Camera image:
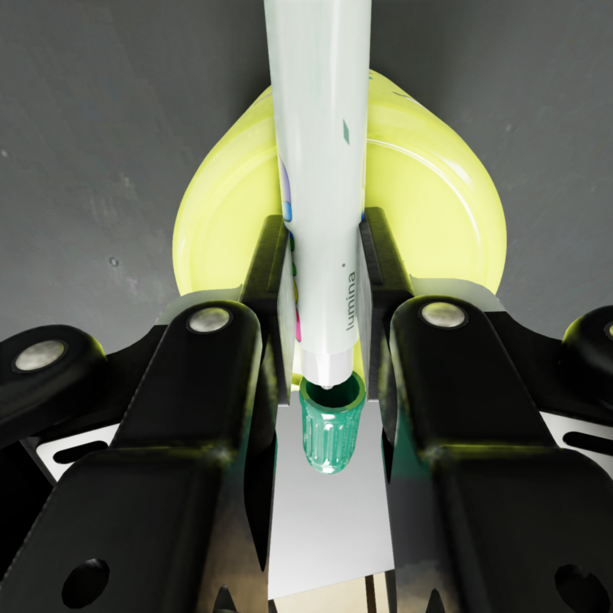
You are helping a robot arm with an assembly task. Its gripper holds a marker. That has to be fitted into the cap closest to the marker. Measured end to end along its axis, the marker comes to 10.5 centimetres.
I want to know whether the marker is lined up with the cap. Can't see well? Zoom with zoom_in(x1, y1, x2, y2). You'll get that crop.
zoom_in(210, 190, 480, 460)
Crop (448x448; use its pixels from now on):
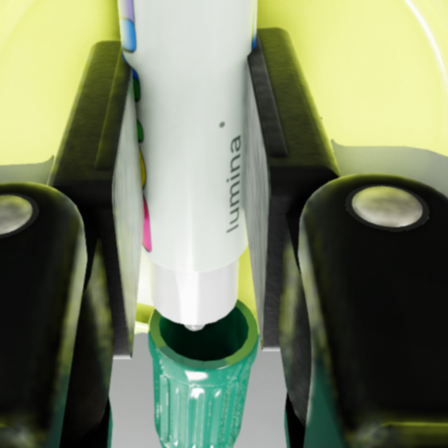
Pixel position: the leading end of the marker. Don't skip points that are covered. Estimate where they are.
[194, 327]
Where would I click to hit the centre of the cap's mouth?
[203, 326]
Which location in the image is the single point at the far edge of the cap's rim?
[205, 294]
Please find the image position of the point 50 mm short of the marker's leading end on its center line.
[186, 35]
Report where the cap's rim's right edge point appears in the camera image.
[248, 329]
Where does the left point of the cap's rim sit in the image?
[159, 322]
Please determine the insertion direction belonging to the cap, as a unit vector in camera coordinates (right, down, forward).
[-0.01, 0.82, 0.58]
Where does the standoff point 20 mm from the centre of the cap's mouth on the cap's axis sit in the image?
[209, 232]
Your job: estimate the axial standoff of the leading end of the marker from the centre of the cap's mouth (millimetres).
1.5 mm
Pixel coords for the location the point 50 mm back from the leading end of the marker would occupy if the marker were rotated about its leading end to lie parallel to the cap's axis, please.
[210, 35]
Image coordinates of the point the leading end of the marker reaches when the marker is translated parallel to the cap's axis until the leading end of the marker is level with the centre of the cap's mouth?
[194, 333]
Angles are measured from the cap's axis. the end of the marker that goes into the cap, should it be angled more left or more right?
left
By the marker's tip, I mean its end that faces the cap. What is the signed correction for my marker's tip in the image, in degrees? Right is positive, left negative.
-3°
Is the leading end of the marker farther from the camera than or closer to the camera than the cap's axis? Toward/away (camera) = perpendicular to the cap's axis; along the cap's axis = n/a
closer
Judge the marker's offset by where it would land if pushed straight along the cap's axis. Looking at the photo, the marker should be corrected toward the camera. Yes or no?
No
